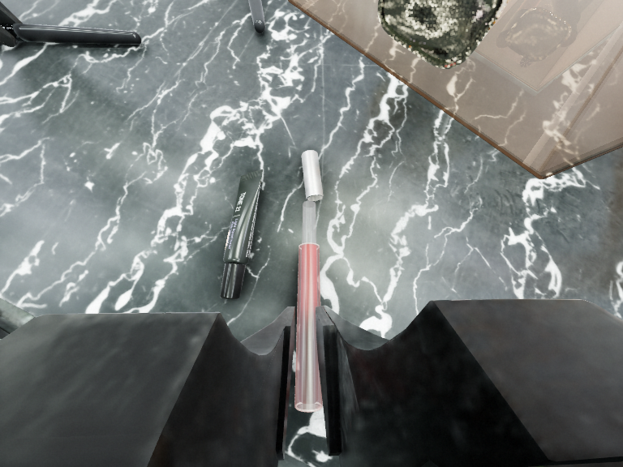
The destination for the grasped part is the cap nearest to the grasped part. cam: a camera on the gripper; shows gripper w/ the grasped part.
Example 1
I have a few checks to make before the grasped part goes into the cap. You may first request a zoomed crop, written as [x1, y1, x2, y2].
[260, 170, 360, 270]
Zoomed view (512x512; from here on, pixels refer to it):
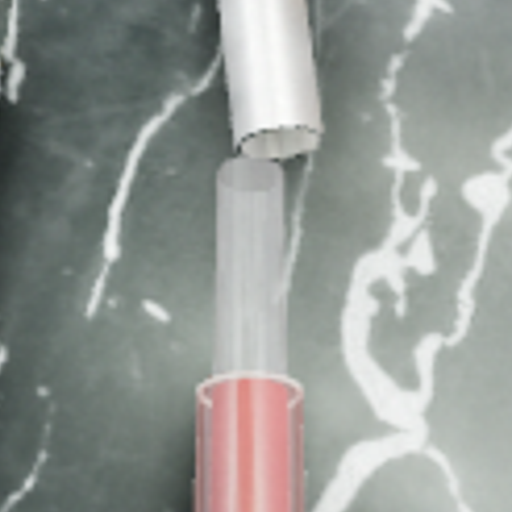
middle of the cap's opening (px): (279, 144)
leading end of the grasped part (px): (250, 174)
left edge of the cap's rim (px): (241, 148)
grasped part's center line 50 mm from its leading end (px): (249, 481)
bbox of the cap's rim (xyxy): [241, 128, 316, 158]
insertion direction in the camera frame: [-0.11, -0.97, 0.21]
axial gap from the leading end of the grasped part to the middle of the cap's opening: 4.0 mm
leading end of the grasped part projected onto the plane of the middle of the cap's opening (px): (248, 151)
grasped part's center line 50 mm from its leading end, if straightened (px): (286, 493)
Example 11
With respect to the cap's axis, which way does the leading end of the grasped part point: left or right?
right
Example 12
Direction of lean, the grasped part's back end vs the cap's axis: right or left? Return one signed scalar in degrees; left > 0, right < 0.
5.4
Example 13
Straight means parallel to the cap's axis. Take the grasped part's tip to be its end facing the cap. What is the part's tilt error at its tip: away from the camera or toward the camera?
The tip is off by 13.6° away from the camera.
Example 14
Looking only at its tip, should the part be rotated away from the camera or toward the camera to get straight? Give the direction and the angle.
Toward the camera, 13.6°
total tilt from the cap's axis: 14.6°
